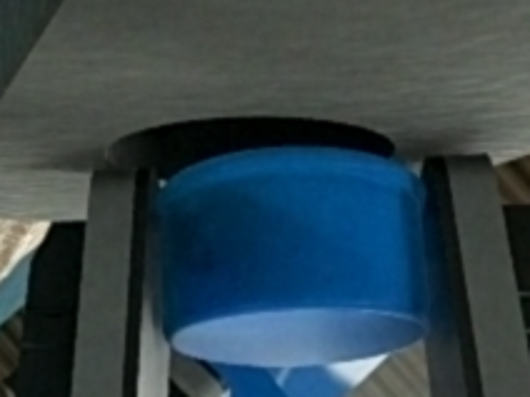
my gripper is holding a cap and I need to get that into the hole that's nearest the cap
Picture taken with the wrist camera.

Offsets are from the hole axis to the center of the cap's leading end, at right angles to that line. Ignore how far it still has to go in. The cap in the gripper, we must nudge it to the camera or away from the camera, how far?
To the camera, 2.1 mm.
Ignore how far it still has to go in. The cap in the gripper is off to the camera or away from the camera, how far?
Away from the camera, 2.1 mm.
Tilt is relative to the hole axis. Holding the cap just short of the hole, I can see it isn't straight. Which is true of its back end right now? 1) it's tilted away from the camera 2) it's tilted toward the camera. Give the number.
2
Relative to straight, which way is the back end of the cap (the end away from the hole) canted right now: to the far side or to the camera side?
Camera side
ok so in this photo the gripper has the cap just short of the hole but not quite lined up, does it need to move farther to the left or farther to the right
farther to the left
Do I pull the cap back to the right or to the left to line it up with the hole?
left
